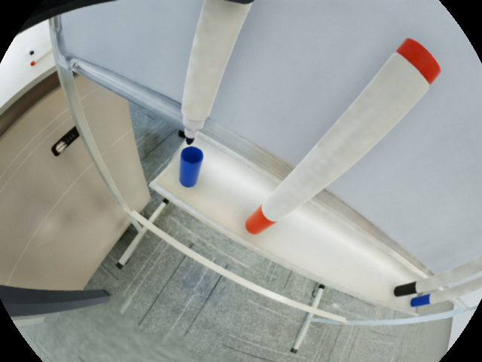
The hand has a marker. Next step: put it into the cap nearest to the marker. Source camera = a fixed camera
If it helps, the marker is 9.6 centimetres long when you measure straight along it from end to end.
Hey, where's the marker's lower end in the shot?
(188, 144)
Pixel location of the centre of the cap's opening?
(191, 154)
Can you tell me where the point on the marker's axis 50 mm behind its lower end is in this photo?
(215, 35)
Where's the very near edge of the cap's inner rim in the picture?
(191, 163)
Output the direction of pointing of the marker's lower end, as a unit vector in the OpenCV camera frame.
[-0.34, 0.45, 0.83]
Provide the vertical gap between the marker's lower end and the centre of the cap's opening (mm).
2 mm
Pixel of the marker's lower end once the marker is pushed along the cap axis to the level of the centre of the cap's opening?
(188, 147)
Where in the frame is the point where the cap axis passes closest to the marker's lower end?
(192, 152)
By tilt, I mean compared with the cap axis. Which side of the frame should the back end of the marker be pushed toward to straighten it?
Left
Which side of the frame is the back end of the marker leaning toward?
Right
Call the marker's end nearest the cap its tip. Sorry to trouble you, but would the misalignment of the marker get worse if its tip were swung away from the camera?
Yes
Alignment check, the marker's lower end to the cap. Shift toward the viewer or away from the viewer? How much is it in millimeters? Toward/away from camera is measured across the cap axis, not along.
Toward, 4 mm
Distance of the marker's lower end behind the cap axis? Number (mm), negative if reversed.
4
